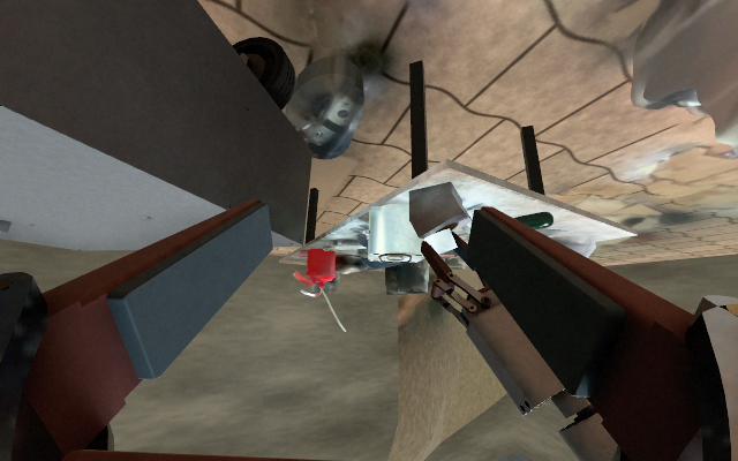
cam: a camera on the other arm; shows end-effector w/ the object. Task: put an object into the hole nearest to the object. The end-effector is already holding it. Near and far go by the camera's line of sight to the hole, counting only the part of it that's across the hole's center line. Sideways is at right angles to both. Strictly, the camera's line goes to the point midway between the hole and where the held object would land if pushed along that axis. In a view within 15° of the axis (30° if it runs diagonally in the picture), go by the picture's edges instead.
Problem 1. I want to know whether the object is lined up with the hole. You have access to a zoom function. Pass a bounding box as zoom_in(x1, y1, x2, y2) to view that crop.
zoom_in(380, 150, 500, 270)
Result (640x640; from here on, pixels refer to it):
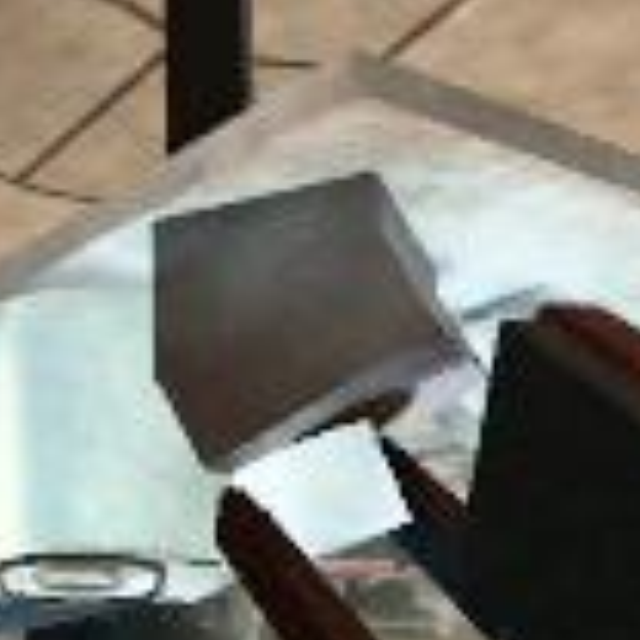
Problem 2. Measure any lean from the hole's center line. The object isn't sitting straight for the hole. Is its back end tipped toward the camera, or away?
Away
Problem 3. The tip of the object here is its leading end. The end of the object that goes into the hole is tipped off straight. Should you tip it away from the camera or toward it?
away
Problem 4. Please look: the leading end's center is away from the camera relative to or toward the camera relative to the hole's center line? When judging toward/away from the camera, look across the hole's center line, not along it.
Toward
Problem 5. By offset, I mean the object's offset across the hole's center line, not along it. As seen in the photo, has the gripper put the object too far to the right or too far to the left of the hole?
It has put it too far to the left.
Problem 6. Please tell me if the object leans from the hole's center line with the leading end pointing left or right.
Right
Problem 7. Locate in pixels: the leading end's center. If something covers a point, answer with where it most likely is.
[299, 449]
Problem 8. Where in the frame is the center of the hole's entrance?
[341, 433]
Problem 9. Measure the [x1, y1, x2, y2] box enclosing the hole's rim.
[273, 391, 412, 471]
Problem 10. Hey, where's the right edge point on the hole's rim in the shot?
[412, 395]
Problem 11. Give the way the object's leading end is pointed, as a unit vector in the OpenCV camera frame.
[-0.34, -0.92, 0.19]
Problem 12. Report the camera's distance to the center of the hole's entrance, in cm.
39.4 cm
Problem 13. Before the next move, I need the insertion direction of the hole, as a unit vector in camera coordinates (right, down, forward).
[-0.39, -0.85, 0.36]
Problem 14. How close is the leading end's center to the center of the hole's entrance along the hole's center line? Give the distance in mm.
4 mm
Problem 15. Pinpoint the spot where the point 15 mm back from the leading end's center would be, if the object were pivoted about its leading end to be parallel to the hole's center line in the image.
[327, 499]
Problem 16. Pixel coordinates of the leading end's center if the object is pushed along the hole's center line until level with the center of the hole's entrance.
[291, 436]
